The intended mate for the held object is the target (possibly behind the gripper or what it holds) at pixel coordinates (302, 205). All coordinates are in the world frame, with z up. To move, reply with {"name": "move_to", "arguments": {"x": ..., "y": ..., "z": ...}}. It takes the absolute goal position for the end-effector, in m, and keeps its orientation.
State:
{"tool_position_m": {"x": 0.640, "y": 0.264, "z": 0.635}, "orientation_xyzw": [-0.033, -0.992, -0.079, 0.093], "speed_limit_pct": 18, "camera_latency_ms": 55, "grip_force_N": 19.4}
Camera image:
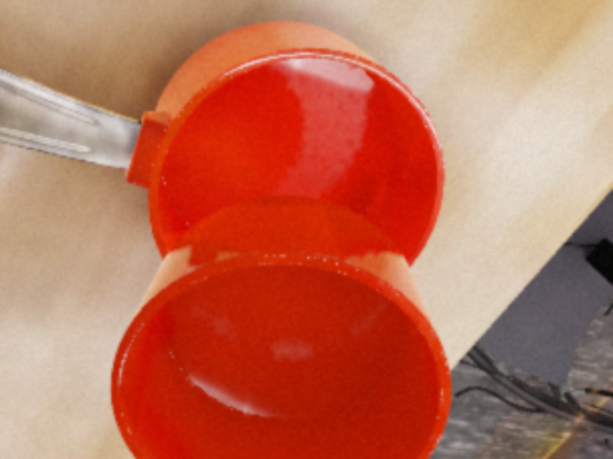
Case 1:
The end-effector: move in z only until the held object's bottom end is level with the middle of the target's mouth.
{"name": "move_to", "arguments": {"x": 0.640, "y": 0.264, "z": 0.611}}
